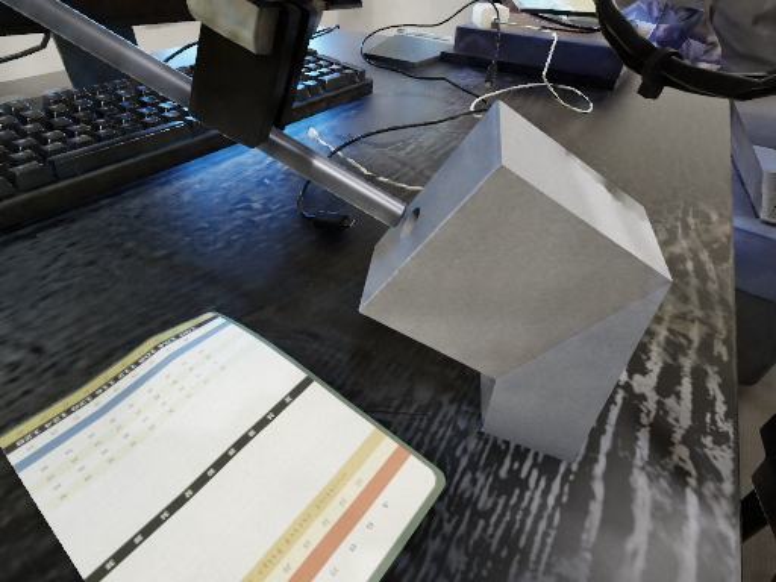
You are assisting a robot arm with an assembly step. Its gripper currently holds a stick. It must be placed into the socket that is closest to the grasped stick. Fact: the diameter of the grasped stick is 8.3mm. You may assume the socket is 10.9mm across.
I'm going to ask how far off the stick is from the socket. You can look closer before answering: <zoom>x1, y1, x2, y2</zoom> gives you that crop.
<zoom>330, 120, 490, 280</zoom>
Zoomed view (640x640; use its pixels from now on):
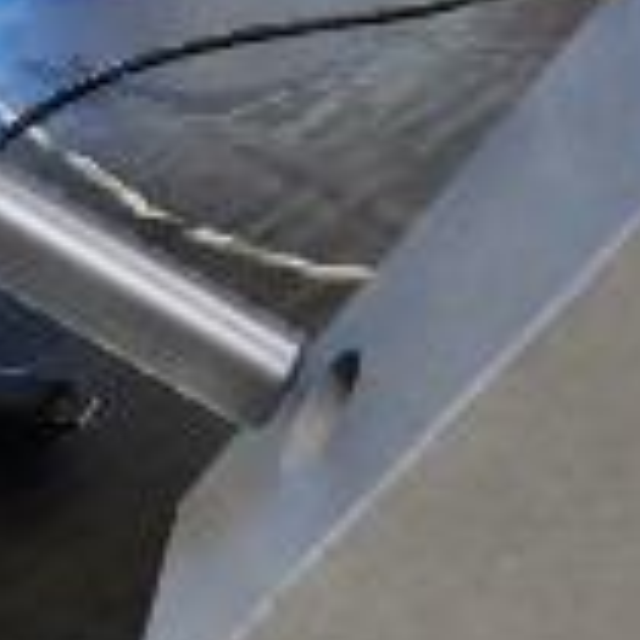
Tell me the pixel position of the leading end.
[287, 389]
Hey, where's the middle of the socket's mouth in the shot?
[320, 410]
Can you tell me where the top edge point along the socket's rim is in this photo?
[356, 348]
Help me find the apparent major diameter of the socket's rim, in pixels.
141 px
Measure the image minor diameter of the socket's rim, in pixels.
37 px
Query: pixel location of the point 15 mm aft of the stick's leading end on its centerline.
[117, 290]
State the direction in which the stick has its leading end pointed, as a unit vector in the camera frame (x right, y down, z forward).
[0.87, 0.49, 0.09]
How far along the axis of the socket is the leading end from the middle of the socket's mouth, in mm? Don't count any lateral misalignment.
3.1 mm
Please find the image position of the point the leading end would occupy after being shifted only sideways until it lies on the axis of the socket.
[286, 390]
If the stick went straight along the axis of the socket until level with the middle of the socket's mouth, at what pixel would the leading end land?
[321, 408]
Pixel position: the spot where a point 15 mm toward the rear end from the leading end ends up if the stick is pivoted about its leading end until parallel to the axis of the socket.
[119, 290]
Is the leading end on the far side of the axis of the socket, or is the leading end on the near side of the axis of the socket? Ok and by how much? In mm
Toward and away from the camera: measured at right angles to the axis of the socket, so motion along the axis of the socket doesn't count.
Near side, 0.2 mm
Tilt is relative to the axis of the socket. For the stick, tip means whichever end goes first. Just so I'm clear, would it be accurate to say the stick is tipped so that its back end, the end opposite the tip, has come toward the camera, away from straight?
No
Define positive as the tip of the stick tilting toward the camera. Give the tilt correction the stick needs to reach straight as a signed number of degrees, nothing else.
-12
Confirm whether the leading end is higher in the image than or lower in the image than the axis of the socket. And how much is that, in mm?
Higher, 0.1 mm
